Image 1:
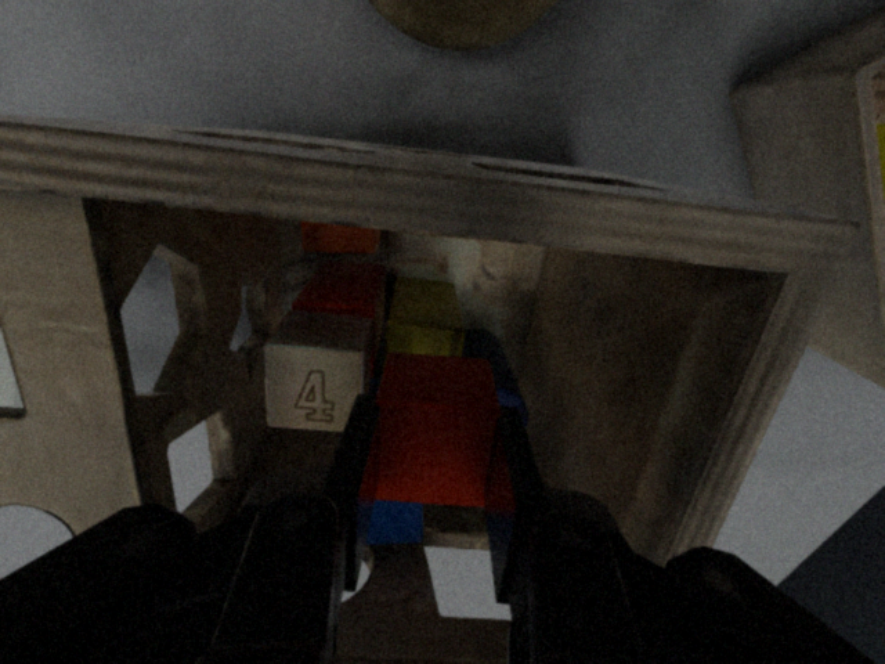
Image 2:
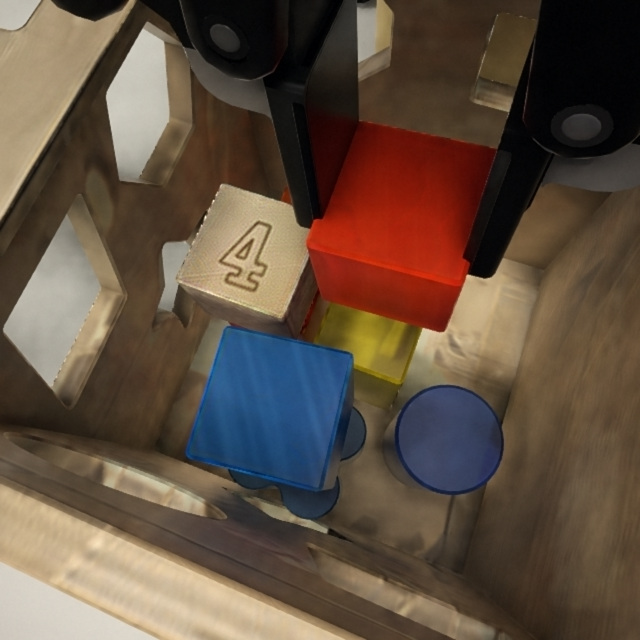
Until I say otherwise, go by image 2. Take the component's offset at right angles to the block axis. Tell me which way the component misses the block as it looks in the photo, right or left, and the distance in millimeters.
Right, 4.3 millimeters

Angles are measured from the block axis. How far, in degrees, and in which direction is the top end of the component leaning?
3° to the left

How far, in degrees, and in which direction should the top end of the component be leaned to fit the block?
3° to the right

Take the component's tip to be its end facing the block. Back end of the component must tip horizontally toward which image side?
Right

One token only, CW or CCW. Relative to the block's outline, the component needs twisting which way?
CW

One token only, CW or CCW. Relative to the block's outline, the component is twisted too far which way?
CCW

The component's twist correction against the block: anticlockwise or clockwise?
The twist correction is clockwise.

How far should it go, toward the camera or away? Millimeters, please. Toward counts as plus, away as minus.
+5.1 mm

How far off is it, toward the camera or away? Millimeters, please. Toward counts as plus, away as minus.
-5.1 mm
